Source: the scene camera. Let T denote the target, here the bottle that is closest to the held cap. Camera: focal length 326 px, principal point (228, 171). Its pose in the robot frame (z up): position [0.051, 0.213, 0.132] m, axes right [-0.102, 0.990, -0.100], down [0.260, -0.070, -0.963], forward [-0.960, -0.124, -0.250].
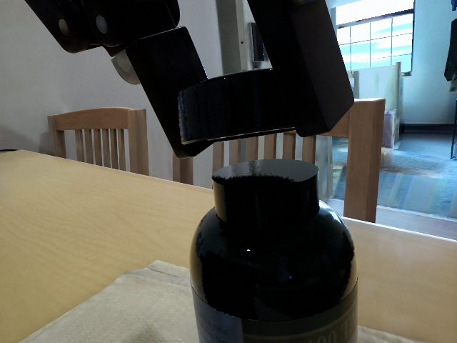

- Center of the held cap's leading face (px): (251, 135)
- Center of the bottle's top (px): (263, 171)
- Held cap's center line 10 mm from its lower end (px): (246, 100)
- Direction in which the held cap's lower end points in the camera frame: [0.14, 0.99, 0.07]
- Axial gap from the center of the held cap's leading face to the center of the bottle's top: 10.3 mm
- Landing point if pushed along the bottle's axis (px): (254, 170)
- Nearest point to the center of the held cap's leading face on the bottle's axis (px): (261, 135)
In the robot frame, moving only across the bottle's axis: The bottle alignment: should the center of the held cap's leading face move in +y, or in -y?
+y
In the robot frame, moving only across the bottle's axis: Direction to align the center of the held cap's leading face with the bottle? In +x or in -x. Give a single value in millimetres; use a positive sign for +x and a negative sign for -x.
+1.6
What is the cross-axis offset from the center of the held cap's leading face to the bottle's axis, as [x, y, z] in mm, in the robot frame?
[1.6, 2.9, 0.0]
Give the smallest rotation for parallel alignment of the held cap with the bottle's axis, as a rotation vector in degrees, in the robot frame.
[-4, 10, 0]
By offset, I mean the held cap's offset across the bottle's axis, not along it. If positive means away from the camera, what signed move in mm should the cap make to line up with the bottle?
-1.7 mm
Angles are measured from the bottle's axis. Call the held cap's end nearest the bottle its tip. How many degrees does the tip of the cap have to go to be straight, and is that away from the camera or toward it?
10.4°, away from the camera
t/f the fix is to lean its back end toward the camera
true
